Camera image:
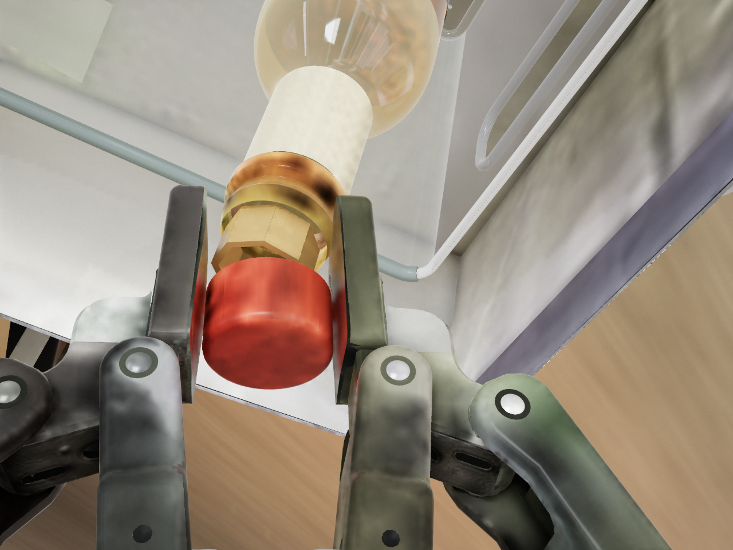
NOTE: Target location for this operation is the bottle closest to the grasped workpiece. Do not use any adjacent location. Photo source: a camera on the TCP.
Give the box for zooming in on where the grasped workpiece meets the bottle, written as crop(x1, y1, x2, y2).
crop(170, 130, 400, 360)
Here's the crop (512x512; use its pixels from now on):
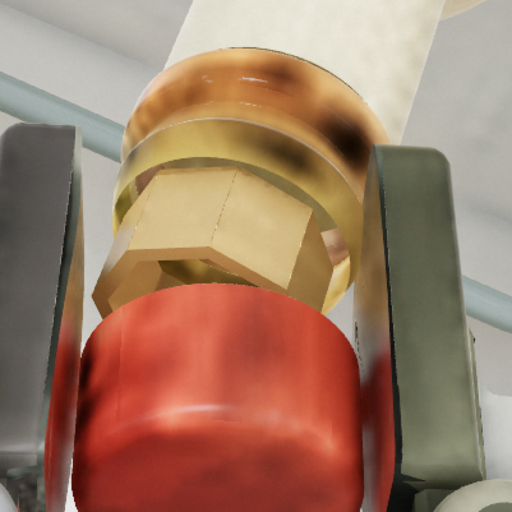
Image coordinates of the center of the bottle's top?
(201,323)
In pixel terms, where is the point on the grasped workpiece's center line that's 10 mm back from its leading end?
(217,468)
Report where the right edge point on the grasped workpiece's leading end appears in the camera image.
(357,394)
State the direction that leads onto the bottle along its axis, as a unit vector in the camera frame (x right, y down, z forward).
[0.17, -0.72, 0.67]
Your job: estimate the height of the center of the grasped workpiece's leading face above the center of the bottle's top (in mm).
4 mm
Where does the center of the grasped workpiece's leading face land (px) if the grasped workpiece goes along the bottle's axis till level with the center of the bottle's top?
(231,342)
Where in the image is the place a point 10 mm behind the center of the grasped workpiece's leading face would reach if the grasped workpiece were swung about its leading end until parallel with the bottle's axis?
(191,462)
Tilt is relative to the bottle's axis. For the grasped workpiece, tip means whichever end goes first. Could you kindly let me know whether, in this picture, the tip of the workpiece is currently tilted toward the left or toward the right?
The tip is tilted toward the left.
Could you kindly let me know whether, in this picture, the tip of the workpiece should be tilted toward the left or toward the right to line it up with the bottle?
The tip should be tilted toward the right.
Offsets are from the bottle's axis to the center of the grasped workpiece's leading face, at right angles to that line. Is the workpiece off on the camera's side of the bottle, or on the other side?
the other side
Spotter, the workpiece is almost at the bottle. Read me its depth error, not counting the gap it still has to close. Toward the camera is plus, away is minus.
-1 mm
